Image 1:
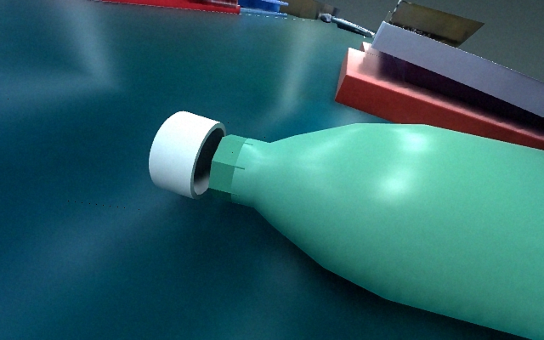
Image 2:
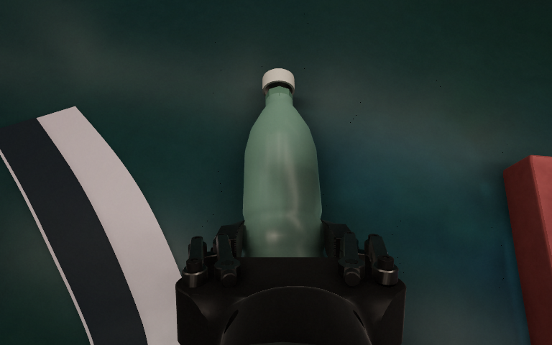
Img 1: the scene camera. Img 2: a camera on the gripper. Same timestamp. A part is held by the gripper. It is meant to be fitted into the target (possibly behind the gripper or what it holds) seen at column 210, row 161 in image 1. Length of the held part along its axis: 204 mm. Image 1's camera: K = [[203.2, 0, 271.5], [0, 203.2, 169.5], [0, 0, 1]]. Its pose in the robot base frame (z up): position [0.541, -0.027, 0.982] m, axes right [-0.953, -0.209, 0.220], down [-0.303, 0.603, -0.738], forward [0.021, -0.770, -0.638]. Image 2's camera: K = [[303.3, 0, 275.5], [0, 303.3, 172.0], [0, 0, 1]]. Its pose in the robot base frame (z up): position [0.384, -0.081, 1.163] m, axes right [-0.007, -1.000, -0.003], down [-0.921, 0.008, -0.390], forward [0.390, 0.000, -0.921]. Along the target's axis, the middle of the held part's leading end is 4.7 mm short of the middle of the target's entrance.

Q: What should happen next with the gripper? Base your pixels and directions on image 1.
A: Tilt the part's back end 4 deg down in the image and 3 deg away from the camera, pivoting on its leading end. Then push it straight in.

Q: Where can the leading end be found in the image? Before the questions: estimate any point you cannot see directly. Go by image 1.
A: [222, 165]

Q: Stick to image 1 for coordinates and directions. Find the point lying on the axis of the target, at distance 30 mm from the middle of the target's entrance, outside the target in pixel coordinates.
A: [285, 185]

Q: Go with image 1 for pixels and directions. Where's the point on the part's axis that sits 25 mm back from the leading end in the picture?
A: [285, 181]

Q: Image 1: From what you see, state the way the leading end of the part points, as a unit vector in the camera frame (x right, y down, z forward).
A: [-0.97, -0.24, 0.06]

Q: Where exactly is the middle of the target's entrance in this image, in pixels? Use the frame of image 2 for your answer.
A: [278, 91]

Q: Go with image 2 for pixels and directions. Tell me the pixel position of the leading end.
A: [278, 95]

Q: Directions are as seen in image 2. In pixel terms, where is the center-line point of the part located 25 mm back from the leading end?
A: [279, 117]

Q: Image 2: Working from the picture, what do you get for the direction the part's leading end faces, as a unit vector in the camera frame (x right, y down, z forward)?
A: [-0.02, -0.89, 0.46]

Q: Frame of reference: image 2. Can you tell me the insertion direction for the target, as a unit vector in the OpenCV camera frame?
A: [-0.01, -0.92, 0.39]

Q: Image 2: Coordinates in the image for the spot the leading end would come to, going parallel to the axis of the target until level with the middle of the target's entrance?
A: [278, 91]

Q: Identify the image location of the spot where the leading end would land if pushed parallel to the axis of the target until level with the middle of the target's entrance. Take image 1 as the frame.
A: [211, 161]

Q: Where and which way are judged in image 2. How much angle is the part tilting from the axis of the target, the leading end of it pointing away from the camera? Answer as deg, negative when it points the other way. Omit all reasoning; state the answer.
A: 5
